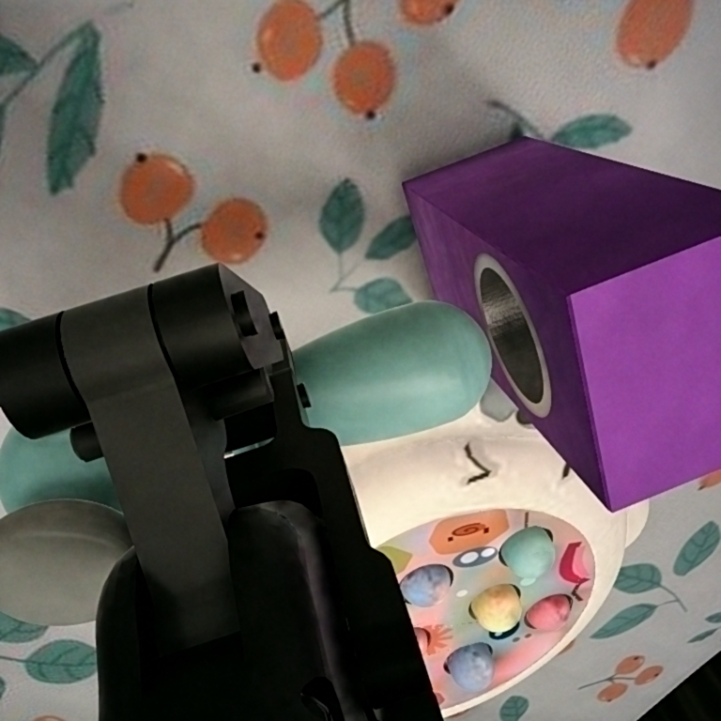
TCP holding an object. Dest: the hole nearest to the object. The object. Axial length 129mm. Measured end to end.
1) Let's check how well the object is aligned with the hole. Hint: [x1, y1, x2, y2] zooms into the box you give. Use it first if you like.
[240, 170, 640, 570]
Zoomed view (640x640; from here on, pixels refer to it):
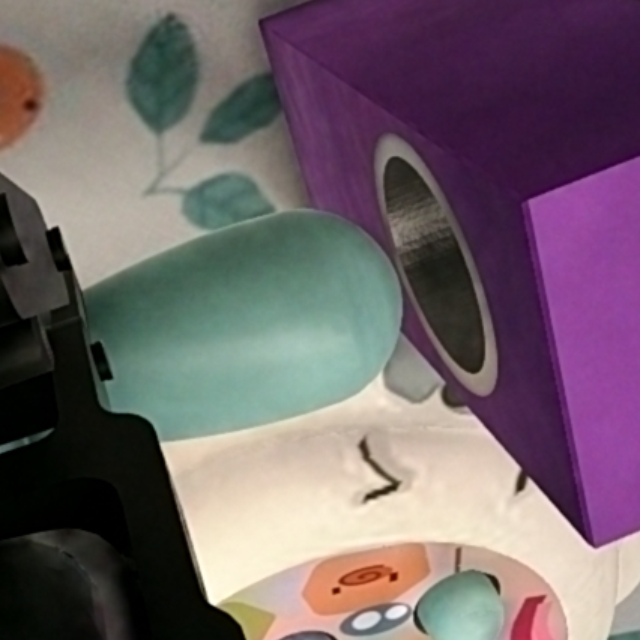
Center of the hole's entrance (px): [431, 266]
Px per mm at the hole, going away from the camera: 1.6
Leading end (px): [396, 281]
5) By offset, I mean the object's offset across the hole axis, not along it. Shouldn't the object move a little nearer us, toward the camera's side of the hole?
No
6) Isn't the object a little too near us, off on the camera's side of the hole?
Yes
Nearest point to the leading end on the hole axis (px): [393, 281]
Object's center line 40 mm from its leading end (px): [163, 351]
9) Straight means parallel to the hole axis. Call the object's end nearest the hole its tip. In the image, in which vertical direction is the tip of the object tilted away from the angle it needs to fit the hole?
Down
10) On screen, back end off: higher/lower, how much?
Higher, 5°
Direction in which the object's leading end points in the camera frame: [0.96, -0.29, 0.04]
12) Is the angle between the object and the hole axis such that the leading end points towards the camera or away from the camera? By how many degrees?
0°
